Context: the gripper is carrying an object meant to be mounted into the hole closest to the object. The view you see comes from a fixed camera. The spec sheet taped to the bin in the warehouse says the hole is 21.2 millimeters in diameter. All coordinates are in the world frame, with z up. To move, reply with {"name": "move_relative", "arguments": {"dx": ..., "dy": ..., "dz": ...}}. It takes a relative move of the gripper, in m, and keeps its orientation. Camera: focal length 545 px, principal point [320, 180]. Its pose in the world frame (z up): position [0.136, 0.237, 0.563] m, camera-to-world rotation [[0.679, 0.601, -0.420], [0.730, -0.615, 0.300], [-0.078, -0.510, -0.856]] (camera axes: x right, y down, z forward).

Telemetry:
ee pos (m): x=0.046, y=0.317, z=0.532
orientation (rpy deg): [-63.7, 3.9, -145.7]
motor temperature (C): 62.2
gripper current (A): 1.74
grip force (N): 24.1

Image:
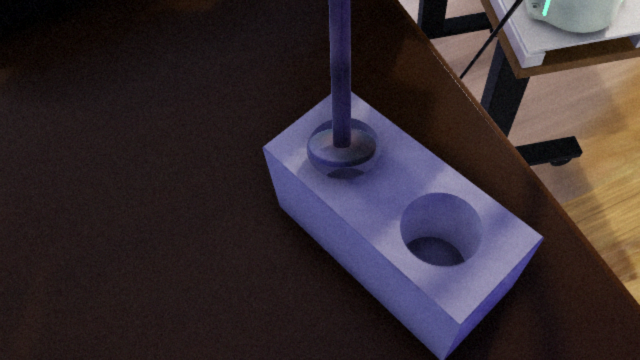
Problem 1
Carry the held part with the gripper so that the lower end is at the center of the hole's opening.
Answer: {"name": "move_relative", "arguments": {"dx": -0.003, "dy": 0.003, "dz": -0.004}}

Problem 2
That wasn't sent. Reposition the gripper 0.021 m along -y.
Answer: {"name": "move_relative", "arguments": {"dx": 0.000, "dy": -0.021, "dz": 0.000}}
